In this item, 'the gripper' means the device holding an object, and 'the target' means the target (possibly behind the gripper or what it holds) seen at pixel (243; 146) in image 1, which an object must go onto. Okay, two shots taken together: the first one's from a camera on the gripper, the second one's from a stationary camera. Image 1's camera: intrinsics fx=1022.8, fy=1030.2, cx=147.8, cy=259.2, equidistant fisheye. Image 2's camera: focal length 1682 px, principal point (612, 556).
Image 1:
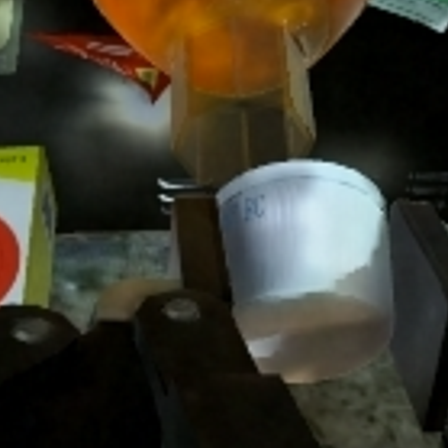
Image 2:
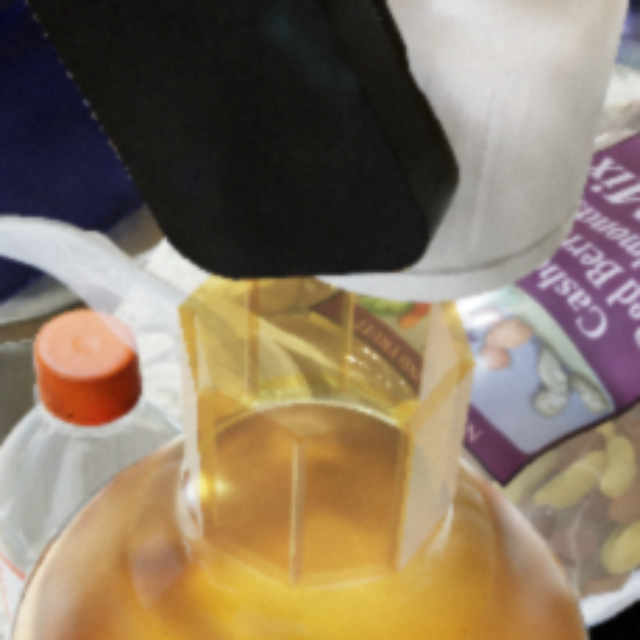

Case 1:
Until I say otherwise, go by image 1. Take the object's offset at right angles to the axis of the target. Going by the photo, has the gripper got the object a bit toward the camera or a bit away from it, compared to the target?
A bit away from the camera, 4 mm.
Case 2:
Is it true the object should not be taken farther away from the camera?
Yes
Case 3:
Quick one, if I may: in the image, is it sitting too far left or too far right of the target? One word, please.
right
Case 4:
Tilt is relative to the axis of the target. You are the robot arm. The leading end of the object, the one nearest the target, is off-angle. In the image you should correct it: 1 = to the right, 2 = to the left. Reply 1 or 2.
2
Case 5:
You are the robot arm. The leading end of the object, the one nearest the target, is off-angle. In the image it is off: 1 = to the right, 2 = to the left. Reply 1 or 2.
1
